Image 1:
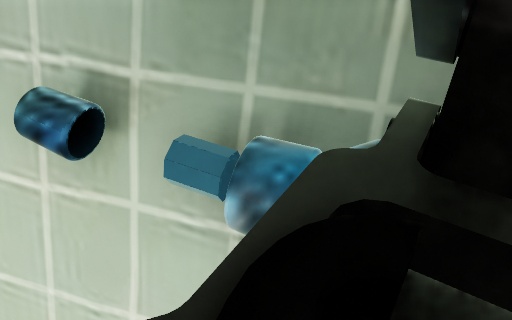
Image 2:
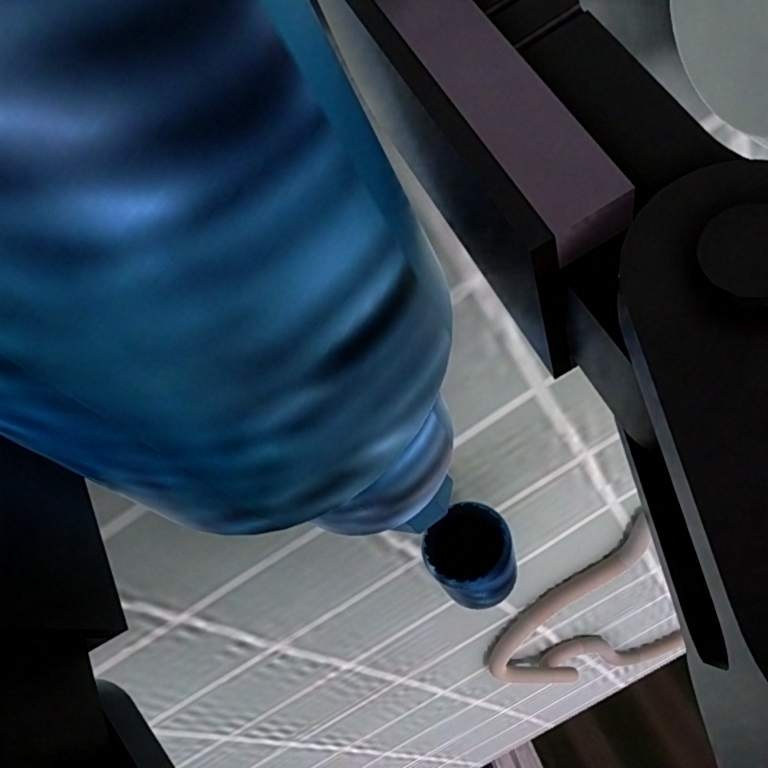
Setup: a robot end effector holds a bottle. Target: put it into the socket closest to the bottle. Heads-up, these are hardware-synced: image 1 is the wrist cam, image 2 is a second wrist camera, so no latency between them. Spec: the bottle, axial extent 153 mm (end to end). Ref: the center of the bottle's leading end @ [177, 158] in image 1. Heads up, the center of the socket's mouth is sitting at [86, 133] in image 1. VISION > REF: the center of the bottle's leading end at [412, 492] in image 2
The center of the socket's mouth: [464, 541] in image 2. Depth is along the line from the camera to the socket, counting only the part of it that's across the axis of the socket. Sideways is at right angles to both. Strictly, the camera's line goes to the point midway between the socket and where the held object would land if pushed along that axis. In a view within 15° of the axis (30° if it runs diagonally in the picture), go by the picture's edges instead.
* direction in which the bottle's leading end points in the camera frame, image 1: [-0.92, -0.29, 0.27]
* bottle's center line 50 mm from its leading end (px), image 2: [276, 355]
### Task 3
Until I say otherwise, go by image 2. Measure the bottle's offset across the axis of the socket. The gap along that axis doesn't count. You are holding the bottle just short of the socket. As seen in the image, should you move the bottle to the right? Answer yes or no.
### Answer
Yes
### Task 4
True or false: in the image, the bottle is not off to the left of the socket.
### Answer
False
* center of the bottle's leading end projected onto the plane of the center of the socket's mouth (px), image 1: [86, 120]
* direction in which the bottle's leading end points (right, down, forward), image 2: [0.33, 0.44, 0.84]
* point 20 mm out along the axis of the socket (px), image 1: [143, 158]
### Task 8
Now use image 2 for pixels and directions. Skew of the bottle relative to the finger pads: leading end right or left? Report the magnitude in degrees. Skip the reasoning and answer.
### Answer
left, 0.5°
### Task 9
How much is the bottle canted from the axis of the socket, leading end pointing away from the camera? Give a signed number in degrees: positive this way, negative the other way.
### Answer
4.4
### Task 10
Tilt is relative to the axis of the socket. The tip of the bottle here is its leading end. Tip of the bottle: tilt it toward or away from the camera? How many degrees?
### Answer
Toward, 4.4°
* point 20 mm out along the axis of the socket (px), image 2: [445, 501]
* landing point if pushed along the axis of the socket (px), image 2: [447, 556]
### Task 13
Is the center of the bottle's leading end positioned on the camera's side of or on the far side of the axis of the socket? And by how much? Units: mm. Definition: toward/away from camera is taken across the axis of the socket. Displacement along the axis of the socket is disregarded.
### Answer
camera's side, 1 mm
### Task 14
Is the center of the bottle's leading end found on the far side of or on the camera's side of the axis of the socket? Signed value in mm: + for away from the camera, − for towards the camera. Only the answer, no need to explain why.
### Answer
-1
